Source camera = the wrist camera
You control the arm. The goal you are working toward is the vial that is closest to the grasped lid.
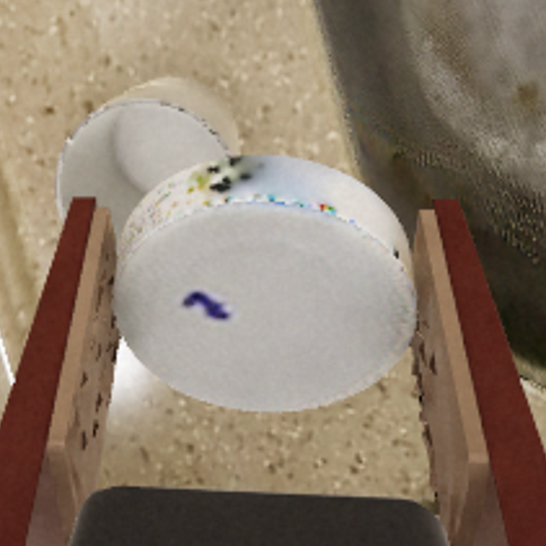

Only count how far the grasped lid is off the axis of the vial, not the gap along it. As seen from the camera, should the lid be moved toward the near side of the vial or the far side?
far

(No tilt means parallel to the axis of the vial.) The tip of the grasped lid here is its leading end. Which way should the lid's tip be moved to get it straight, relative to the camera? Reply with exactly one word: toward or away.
away

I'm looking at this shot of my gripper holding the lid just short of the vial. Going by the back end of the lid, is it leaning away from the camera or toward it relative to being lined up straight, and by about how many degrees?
Away from the camera, 24°

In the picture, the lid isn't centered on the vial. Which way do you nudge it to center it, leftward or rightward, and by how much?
Leftward, 23.0 mm

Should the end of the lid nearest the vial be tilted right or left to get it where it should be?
right
